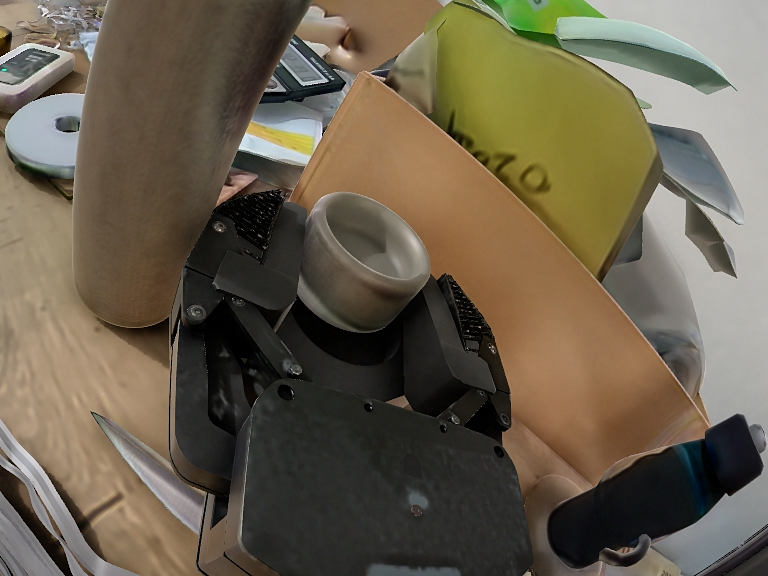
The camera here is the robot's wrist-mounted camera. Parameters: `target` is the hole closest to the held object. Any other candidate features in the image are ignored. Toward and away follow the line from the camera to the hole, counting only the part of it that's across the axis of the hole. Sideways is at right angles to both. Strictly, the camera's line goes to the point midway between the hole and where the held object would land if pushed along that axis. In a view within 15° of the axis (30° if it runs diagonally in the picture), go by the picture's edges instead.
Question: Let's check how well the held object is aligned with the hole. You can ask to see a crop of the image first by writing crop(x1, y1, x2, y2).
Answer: crop(220, 170, 490, 440)
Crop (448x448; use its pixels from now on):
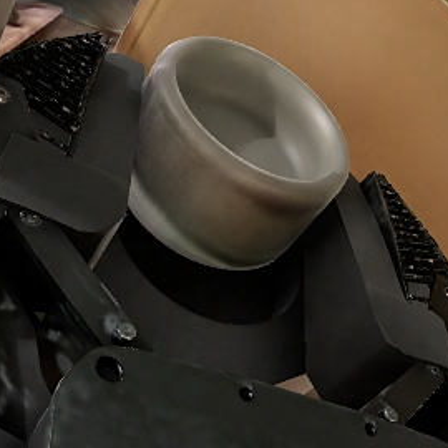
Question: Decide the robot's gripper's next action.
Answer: Shift the held object 9.7 mm right and 10.5 mm closer to the camera. Then push it straight in.
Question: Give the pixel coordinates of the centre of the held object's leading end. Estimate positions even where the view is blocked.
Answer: (201, 191)
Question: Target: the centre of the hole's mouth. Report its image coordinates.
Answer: (211, 230)
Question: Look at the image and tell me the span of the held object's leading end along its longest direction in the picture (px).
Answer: 194
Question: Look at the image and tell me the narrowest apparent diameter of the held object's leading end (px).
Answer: 122
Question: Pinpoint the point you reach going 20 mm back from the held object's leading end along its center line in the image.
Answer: (233, 147)
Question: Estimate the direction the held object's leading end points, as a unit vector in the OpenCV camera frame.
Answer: [-0.52, 0.63, 0.57]
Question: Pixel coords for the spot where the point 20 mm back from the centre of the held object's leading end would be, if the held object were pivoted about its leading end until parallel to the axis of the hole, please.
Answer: (233, 147)
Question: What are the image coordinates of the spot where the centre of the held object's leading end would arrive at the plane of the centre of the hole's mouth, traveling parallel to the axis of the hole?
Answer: (199, 192)
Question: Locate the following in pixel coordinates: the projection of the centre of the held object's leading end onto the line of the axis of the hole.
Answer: (213, 228)
